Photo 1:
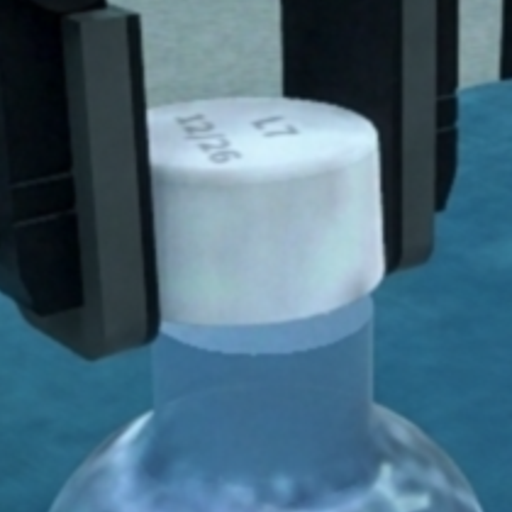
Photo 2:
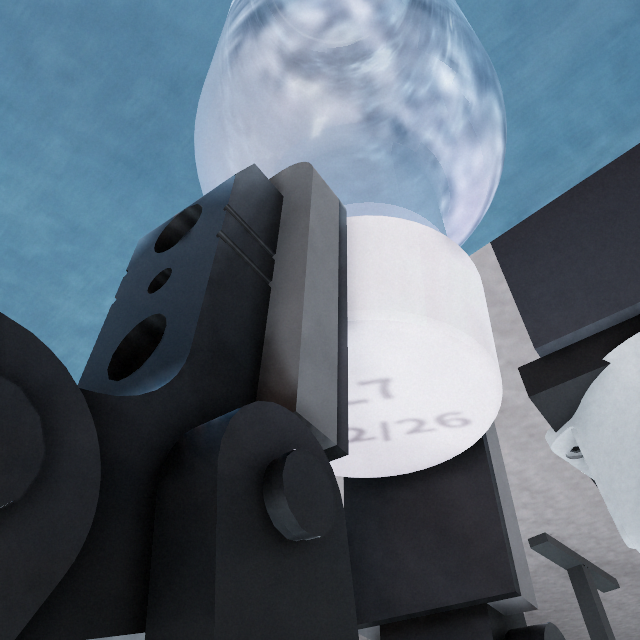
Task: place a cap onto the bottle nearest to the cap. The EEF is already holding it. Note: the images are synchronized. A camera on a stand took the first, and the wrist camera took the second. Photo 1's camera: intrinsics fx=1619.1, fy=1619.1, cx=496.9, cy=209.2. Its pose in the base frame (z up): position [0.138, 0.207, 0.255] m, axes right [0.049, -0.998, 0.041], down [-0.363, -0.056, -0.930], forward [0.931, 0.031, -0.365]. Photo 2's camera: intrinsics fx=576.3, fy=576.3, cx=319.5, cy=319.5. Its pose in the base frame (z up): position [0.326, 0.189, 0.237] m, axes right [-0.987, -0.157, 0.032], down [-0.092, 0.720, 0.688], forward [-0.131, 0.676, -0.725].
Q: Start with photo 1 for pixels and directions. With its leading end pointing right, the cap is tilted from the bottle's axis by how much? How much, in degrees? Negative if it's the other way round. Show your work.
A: Leading end at [245, 274]
10 mm back along its center line: [241, 192]
If it were straight, that would be at [244, 194]
The difference has a component of 2.6 px left
At about 8.86 px/mm, that's 2.6 / 8.86 = 0.3 mm
Its tail end leans asin(0.3 / 10) = 2° that way, so its leading end points right
Final answer: +2
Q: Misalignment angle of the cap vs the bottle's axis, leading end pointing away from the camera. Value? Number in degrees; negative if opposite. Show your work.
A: If it were straight, the cap would be seen about 66° from end-on
It's seen about 69° from end-on
Its tail end leans 69 - 66 = 3° farther from the camera, so its leading end points closer to the camera
Final answer: -3
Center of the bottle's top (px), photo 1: [261, 304]
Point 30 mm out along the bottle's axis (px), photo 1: [258, 58]
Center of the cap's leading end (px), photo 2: [364, 310]
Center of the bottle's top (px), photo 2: [361, 282]
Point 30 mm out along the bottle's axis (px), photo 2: [386, 466]
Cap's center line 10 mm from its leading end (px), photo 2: [367, 365]
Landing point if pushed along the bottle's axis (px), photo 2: [362, 291]
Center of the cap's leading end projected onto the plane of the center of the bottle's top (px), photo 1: [246, 305]
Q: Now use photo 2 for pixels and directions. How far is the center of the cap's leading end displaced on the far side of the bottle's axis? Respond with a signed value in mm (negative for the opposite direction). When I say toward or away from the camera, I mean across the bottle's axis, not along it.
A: +1.8
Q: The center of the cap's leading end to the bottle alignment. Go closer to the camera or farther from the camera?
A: Closer
